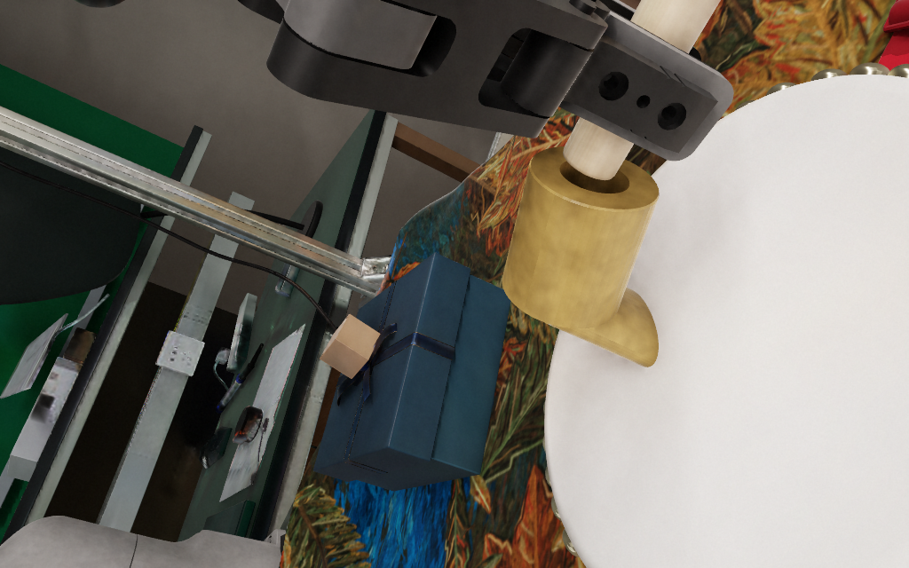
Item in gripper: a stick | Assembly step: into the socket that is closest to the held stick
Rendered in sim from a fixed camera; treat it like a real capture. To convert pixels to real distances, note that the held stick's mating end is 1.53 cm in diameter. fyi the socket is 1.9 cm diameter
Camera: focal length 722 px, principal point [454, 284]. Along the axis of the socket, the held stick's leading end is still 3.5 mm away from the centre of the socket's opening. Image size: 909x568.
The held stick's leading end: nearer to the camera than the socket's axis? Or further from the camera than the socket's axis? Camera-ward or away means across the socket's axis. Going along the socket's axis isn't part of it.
Nearer
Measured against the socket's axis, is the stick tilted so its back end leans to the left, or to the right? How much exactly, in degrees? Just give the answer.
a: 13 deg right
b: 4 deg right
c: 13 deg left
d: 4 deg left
a
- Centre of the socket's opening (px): [594, 175]
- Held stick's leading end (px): [586, 166]
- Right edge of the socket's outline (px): [629, 185]
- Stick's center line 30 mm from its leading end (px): [646, 60]
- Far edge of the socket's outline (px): [598, 161]
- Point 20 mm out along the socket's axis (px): [615, 104]
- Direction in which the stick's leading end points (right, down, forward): [-0.37, 0.75, 0.54]
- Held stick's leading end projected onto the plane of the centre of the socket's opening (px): [583, 177]
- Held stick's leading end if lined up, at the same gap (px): [598, 164]
